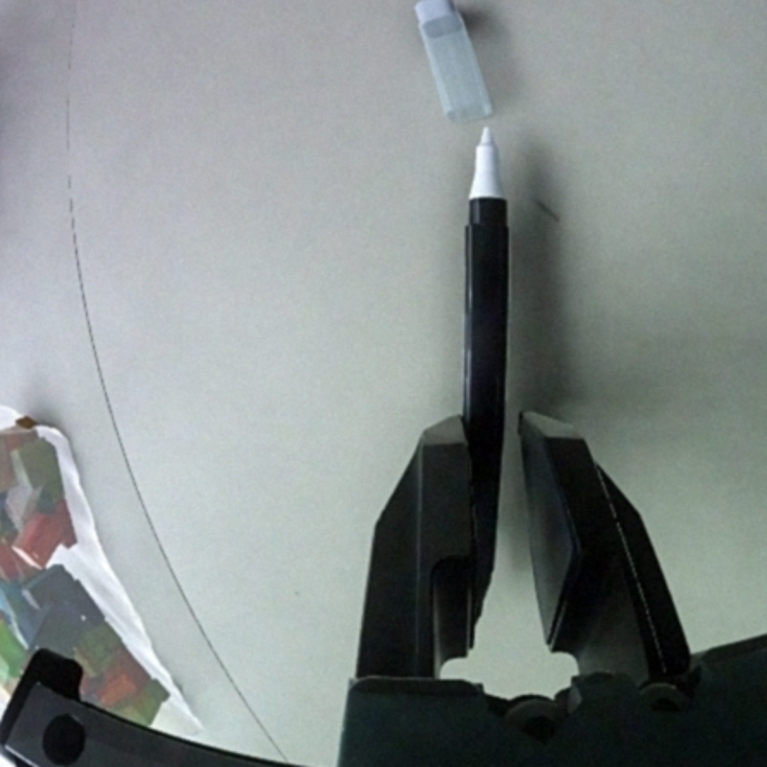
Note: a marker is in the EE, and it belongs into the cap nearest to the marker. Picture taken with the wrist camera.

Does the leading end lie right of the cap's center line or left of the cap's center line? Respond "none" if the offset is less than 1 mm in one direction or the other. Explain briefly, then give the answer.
Leading end at (487, 126), cap at (469, 113)
Gap along the axis ≈ 5.6 mm
Pushed straight in, it lands at (480, 104)
Its miss has a component of 13.4 px right
Scale that way ≈ 4.43 px/mm
Offset = 13.4 / 4.43 = 3.0 mm
So: Right
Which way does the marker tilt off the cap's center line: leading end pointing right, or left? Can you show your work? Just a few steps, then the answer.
Leading end at (487, 126)
50 mm back along its center line: (486, 347)
If it were straight, that would be at (539, 343)
The difference has a component of 53.0 px left
At about 4.51 px/mm, that's 53.0 / 4.51 = 11.8 mm
Its rear end leans asin(11.8 / 50) = 14° that way, so its leading end points right
So: Right
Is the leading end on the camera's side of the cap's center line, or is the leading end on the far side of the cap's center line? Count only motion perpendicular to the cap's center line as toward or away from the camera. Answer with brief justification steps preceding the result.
Leading end at (487, 126), cap at (469, 113)
Gap along the axis ≈ 5.6 mm
Pushed straight in, it lands at (480, 104)
Its miss has a component of 6.2 px towards the camera
Scale that way ≈ 1.53 px/mm
Offset = 6.2 / 1.53 = 4.1 mm
So: Camera's side
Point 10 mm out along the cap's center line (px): (480, 151)
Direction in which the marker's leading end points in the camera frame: [0.00, -0.96, -0.29]
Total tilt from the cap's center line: 14 degrees
